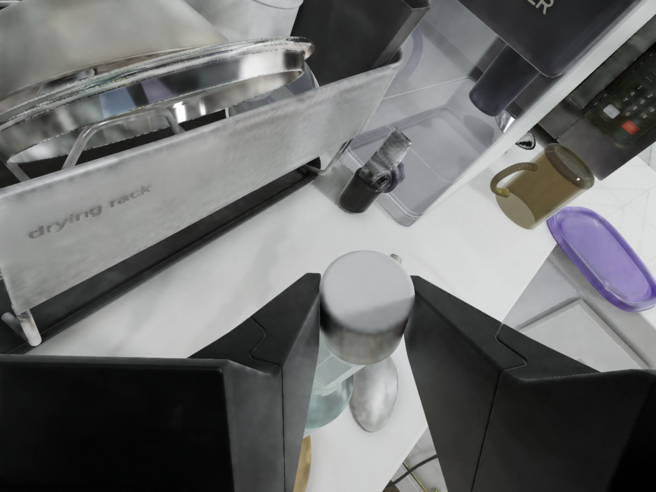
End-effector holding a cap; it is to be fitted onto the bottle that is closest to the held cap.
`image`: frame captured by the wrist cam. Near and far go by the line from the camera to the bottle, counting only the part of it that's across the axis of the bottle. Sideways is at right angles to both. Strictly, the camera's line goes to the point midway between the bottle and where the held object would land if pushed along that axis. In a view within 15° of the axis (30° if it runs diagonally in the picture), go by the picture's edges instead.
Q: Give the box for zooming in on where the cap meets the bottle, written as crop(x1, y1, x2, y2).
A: crop(260, 250, 430, 420)
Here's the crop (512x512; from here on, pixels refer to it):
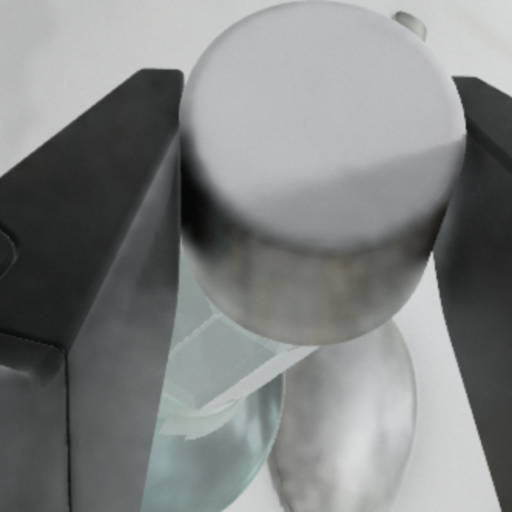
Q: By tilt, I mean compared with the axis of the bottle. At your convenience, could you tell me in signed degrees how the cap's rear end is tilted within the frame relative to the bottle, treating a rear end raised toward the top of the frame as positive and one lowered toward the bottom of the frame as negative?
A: +15.0°
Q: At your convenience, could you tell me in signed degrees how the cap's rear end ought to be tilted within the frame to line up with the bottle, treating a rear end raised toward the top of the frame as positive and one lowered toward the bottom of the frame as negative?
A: -15.0°
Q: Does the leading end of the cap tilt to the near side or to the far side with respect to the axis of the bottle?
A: Far side
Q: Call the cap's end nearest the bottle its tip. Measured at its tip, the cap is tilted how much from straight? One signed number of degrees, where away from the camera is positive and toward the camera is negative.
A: +21.5°
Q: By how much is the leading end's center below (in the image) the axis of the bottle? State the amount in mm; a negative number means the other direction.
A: -1
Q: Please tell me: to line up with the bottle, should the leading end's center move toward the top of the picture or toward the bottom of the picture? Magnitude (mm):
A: 1 mm down
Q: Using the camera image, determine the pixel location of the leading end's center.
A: x=304, y=223
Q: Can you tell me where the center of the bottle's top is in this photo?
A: x=272, y=262
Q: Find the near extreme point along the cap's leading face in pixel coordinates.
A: x=219, y=312
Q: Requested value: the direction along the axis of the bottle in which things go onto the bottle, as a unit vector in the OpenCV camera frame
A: [-0.43, 0.56, 0.71]
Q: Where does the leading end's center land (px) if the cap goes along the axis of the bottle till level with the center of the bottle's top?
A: x=265, y=256
